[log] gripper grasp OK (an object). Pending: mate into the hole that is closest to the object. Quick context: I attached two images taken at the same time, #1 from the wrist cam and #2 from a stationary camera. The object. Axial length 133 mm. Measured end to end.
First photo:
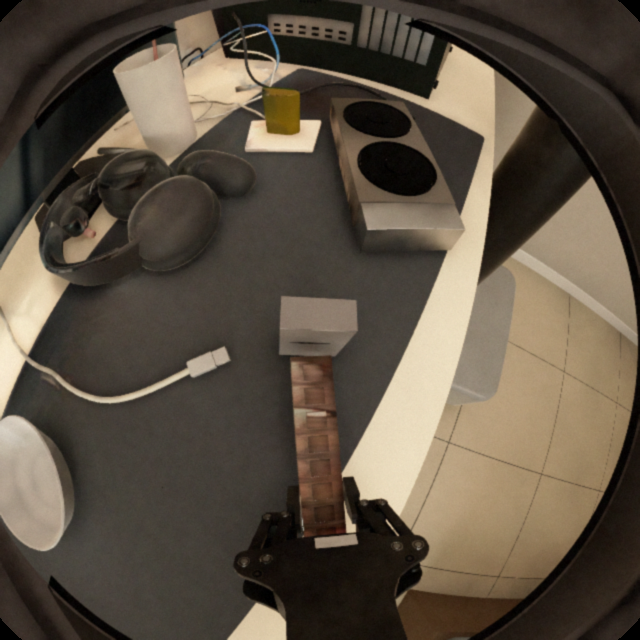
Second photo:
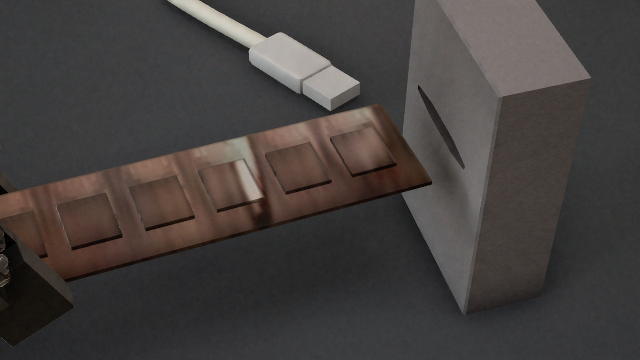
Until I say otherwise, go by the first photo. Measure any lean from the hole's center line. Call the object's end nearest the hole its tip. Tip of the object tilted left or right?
Left

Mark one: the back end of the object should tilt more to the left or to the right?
left

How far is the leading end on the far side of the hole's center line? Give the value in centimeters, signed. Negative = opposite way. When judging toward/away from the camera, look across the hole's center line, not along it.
0.25

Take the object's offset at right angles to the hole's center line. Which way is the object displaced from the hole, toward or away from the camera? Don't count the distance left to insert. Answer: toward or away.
away

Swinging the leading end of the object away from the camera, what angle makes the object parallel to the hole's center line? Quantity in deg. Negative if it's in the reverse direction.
-1.0
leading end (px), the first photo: (310, 356)
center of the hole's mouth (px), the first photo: (310, 343)
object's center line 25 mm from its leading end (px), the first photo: (313, 393)
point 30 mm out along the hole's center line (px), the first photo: (310, 387)
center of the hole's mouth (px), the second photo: (440, 126)
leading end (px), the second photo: (405, 142)
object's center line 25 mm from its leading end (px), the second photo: (305, 168)
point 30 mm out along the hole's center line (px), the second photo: (316, 152)
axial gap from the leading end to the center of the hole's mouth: 0.85 cm
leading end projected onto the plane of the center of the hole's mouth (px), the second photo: (440, 135)
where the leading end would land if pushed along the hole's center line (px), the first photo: (310, 344)
